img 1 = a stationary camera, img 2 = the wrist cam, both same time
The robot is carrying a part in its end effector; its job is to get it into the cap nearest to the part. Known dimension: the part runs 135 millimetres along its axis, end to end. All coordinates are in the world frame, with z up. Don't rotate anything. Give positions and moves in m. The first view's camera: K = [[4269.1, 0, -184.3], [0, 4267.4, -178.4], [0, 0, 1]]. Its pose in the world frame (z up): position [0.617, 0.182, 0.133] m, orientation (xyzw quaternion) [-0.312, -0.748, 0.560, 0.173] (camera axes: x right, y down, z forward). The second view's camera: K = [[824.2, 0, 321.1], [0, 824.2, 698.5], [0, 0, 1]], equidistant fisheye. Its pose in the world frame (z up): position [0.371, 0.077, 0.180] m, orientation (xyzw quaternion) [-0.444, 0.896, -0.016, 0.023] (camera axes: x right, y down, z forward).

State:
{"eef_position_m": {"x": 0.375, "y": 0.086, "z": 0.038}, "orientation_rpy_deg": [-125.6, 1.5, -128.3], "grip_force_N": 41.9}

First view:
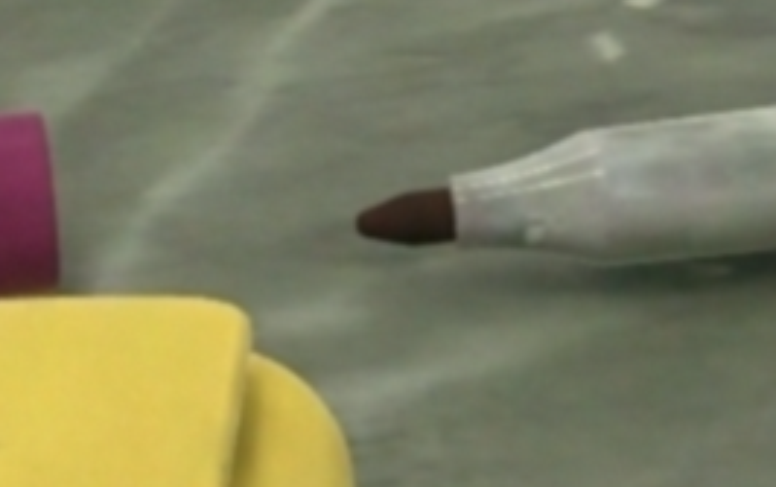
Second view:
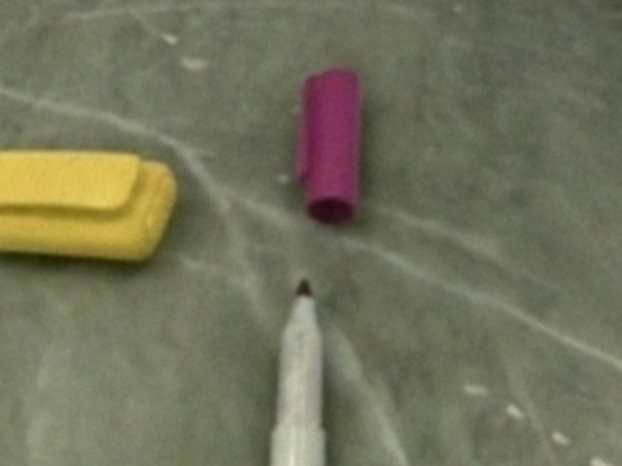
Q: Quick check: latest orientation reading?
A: [-125.6, 1.5, -128.3]

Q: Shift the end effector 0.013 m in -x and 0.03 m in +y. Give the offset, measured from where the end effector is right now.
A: {"x": -0.013, "y": 0.030, "z": 0.000}
